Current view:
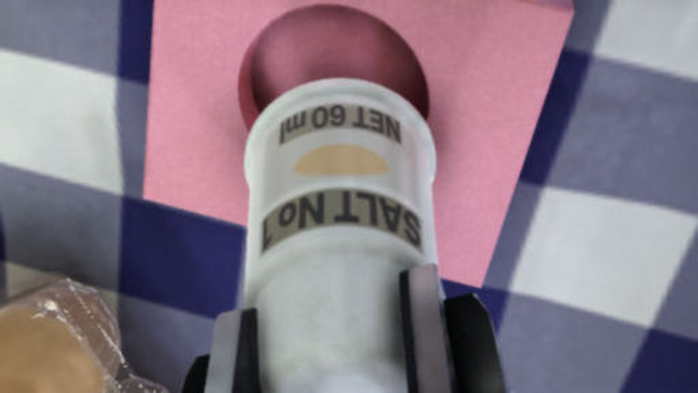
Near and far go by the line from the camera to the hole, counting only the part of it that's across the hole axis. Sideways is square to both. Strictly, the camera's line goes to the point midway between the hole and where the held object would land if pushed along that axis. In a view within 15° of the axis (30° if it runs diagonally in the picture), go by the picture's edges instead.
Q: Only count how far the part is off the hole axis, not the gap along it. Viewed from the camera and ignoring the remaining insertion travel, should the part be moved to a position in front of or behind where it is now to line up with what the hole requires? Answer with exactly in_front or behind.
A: in_front

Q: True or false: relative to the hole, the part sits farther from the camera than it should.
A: True

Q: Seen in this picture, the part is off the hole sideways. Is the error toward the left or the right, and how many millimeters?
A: Toward the right, 8.5 mm

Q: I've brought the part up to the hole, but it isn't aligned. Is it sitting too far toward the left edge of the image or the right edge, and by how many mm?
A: The right edge, 8.5 mm

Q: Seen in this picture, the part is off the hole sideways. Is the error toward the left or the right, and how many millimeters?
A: Toward the right, 8.5 mm

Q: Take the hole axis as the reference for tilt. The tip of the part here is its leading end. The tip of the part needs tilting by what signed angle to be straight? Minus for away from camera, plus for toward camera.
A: -3°

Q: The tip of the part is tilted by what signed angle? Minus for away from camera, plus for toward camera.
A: +3°

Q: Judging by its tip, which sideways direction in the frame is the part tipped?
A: Left

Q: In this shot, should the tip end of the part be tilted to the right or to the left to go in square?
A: It should be tilted to the right.

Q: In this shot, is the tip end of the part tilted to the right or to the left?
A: It's tilted to the left.
